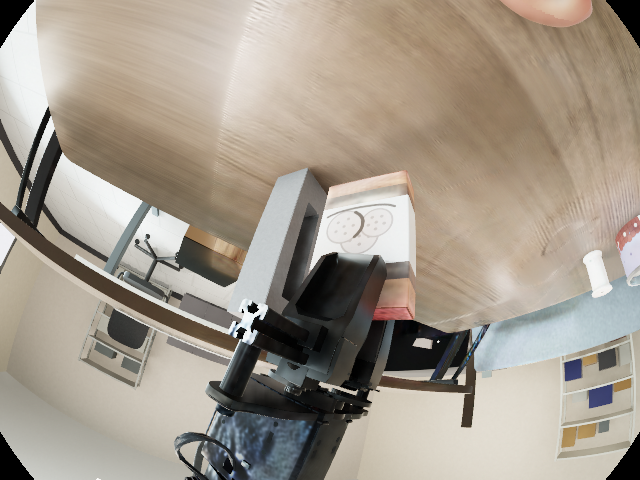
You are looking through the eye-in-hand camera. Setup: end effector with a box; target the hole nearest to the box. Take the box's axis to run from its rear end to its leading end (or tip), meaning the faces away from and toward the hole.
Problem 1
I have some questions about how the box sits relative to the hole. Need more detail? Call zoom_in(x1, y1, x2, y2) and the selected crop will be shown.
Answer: zoom_in(130, 30, 500, 400)
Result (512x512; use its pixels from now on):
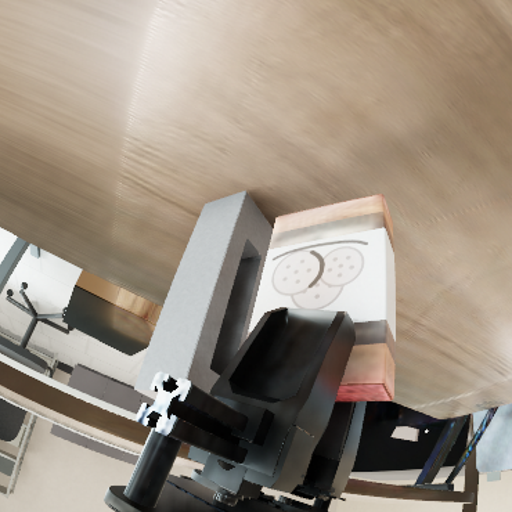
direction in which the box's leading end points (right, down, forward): [-0.86, 0.12, 0.49]
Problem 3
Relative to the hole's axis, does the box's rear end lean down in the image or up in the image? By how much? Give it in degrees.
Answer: 0 deg
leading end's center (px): [268, 298]
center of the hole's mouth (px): [238, 304]
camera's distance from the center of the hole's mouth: 17.9 cm
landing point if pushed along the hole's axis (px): [199, 307]
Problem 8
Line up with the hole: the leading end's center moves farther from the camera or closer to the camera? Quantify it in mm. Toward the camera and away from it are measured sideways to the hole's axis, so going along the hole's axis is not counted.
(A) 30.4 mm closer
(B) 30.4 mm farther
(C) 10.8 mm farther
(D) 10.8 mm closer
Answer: B
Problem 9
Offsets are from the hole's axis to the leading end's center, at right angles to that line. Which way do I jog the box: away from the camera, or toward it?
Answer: away
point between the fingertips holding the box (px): [330, 331]
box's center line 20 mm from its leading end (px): [317, 292]
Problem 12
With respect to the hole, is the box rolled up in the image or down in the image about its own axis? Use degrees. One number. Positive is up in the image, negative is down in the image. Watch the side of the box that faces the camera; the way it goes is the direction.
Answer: +1
